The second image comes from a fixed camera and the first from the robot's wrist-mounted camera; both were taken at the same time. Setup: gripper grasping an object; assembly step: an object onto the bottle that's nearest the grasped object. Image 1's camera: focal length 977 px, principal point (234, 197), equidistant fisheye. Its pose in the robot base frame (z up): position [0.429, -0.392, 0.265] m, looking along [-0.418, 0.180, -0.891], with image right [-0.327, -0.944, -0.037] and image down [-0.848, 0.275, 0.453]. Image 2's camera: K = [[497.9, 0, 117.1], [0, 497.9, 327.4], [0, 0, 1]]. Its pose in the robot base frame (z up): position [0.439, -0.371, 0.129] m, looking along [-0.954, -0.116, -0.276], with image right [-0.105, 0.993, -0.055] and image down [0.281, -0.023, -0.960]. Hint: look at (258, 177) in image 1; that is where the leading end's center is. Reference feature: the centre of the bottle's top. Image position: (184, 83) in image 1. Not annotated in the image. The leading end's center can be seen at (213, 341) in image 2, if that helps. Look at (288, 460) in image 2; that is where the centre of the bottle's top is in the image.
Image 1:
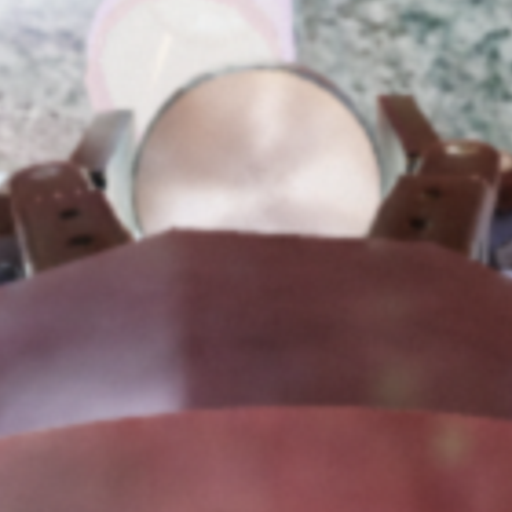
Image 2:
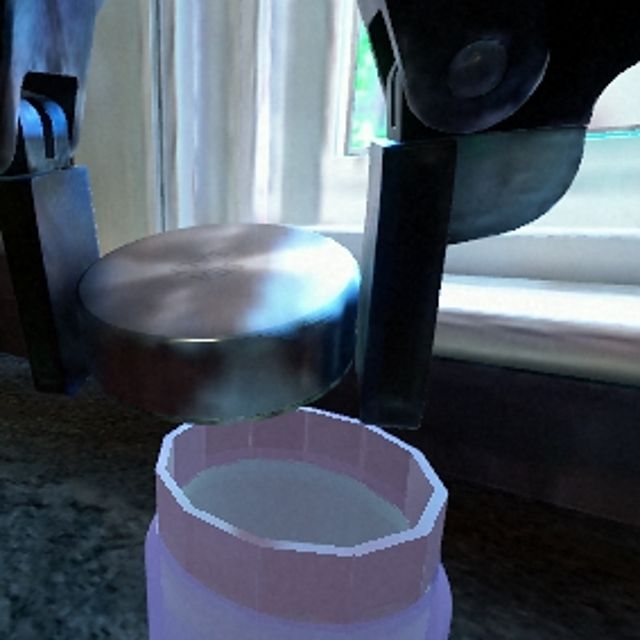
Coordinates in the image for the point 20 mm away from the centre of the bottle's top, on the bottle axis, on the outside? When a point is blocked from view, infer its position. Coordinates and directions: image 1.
(174, 123)
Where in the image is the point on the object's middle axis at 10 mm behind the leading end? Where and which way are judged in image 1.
(257, 188)
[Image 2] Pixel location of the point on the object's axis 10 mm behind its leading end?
(209, 289)
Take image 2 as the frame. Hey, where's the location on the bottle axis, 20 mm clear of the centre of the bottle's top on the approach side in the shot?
(294, 328)
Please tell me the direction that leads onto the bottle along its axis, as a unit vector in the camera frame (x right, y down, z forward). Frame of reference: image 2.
[0.05, 0.96, 0.28]
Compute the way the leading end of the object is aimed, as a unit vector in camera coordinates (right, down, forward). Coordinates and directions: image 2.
[0.16, 0.86, 0.49]
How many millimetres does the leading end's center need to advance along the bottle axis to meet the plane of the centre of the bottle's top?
12.7 mm
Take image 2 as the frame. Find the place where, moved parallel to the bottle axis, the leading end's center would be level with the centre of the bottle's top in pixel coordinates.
(213, 407)
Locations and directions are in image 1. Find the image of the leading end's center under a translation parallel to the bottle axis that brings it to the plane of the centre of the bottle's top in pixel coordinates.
(259, 149)
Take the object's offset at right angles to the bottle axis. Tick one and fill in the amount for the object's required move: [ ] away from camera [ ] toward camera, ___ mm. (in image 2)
Toward camera, 16.2 mm
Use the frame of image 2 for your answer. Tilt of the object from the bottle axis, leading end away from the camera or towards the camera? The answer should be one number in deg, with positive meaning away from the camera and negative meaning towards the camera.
14.4
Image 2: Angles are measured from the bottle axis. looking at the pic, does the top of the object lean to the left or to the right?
left
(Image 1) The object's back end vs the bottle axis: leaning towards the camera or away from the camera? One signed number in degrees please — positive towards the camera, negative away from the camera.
14.5
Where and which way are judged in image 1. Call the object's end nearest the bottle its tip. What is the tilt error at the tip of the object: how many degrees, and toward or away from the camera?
14.5° away from the camera
